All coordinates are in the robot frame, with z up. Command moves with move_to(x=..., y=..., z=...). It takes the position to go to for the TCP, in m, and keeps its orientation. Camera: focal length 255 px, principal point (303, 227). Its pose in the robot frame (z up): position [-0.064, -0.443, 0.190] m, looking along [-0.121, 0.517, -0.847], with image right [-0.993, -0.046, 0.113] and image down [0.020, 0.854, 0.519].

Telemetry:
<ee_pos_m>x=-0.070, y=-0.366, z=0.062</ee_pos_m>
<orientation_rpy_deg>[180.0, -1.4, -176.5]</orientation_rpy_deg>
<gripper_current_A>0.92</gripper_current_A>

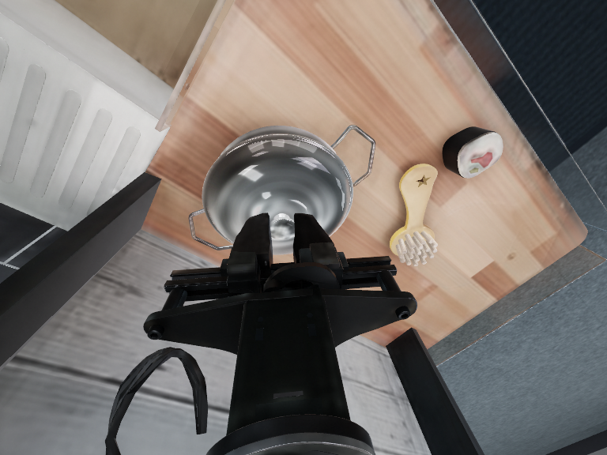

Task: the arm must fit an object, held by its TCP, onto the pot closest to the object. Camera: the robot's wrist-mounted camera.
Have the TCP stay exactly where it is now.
move_to(x=-0.070, y=-0.366, z=0.062)

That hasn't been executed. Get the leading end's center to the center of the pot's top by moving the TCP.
move_to(x=-0.071, y=-0.362, z=0.045)

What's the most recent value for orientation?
[180.0, -1.4, -176.5]
